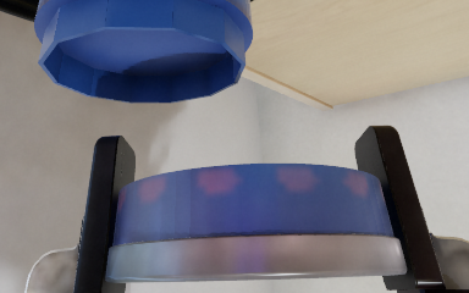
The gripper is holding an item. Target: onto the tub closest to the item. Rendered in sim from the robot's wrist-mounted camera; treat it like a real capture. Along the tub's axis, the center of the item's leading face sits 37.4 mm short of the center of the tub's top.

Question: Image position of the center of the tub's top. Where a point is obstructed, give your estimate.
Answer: (146, 74)

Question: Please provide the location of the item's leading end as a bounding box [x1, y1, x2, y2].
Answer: [119, 163, 379, 212]

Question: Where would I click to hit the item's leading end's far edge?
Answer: (235, 212)

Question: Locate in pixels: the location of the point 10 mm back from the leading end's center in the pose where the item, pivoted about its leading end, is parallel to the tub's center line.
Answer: (250, 234)

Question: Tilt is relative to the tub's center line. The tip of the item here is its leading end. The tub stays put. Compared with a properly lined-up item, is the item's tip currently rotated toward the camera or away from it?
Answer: The tip is rotated 5° away from the camera.

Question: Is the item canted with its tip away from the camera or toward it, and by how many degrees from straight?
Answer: Tip away from the camera, 5°

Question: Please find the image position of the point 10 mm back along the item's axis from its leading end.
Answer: (250, 233)

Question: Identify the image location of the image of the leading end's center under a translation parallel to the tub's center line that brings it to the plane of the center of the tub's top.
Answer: (238, 74)

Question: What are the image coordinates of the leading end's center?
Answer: (247, 194)

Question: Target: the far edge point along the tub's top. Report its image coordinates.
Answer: (156, 103)

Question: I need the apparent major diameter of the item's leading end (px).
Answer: 261

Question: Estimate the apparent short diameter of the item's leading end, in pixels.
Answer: 48

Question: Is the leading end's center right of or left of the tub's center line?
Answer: right
